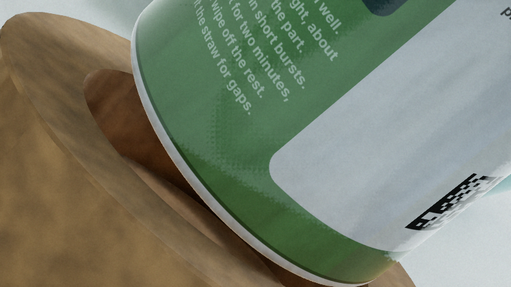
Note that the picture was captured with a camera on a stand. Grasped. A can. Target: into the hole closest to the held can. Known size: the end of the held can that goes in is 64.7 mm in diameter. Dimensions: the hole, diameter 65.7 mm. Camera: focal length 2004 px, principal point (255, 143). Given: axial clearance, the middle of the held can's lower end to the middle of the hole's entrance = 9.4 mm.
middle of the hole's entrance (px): (228, 184)
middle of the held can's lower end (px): (257, 146)
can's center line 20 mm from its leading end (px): (334, 80)
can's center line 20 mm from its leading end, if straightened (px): (324, 63)
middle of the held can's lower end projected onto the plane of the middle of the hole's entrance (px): (226, 184)
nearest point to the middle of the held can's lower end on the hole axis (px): (259, 146)

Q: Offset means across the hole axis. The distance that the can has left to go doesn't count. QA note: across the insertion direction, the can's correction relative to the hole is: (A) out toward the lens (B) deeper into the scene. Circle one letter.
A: B

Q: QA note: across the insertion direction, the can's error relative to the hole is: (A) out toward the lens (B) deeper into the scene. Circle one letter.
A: A

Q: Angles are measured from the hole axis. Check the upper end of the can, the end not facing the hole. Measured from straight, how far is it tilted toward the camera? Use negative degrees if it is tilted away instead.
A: 11°

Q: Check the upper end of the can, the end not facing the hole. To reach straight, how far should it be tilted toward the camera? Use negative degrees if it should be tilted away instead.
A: -11°
